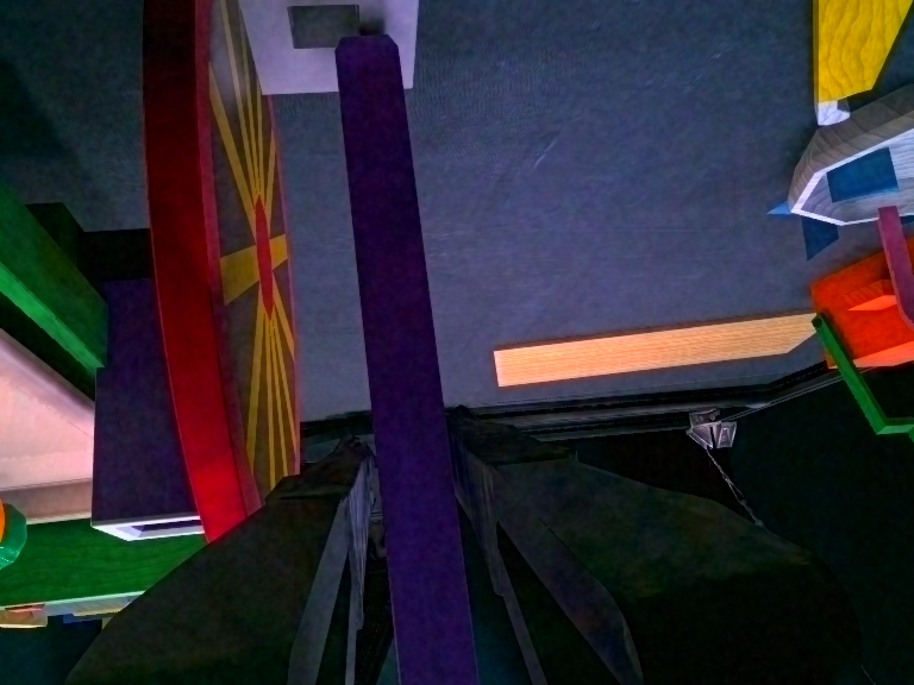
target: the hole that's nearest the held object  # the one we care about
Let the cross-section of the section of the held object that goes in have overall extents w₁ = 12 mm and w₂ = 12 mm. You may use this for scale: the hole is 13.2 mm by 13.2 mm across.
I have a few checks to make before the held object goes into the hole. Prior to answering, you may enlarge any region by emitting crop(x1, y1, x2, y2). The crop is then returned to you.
crop(160, 0, 480, 320)
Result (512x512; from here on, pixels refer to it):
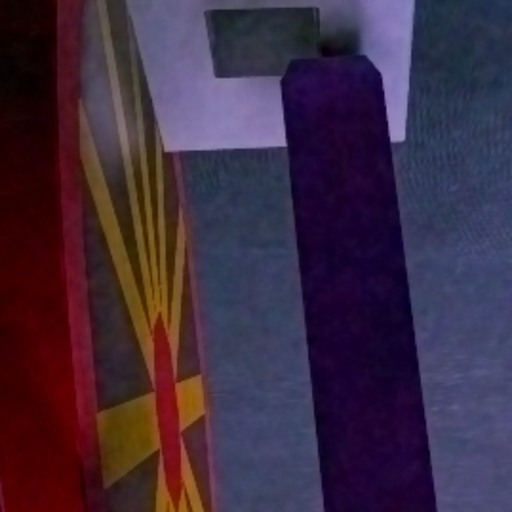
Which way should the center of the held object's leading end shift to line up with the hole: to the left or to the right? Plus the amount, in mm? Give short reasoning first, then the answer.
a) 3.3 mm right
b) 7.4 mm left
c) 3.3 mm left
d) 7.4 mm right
Leading end at (329, 78), hole at (265, 43)
Gap along the axis ≈ 2.9 mm
Pushed straight in, it lands at (327, 58)
Its miss has a component of 61.4 px to the right
Scale that way ≈ 8.27 px/mm
Offset = 61.4 / 8.27 = 7.4 mm
Answer: b
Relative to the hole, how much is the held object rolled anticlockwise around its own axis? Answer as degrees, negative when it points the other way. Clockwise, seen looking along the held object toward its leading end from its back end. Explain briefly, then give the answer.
Across its leading end, its midline runs from (288, 81) to (370, 75)
Matched to the hole, that would run from (288, 81) to (370, 76)
So it's rolled about 1° anticlockwise
Answer: 1
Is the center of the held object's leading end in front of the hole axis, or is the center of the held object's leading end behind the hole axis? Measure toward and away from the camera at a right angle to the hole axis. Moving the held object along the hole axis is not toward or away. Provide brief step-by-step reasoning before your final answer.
Leading end at (329, 78), hole at (265, 43)
Gap along the axis ≈ 2.9 mm
Pushed straight in, it lands at (327, 58)
Its miss has a component of 16.9 px away from the viewer
Scale that way ≈ 5.05 px/mm
Offset = 16.9 / 5.05 = 3.3 mm
Answer: behind
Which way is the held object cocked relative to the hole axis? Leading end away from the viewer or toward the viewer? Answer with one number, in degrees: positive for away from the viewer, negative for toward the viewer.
2
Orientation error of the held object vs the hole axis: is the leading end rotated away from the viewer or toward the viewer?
away
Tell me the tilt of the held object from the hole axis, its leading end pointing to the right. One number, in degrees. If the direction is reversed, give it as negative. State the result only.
-1
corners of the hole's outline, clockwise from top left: (203, 10), (319, 6), (321, 74), (214, 78)
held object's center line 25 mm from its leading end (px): (350, 261)
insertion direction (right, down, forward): [-0.10, -0.97, 0.24]
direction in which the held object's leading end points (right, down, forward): [-0.13, -0.96, 0.27]
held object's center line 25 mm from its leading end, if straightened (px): (346, 265)
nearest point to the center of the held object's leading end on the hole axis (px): (266, 64)
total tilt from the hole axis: 2 deg
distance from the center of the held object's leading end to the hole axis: 8.1 mm
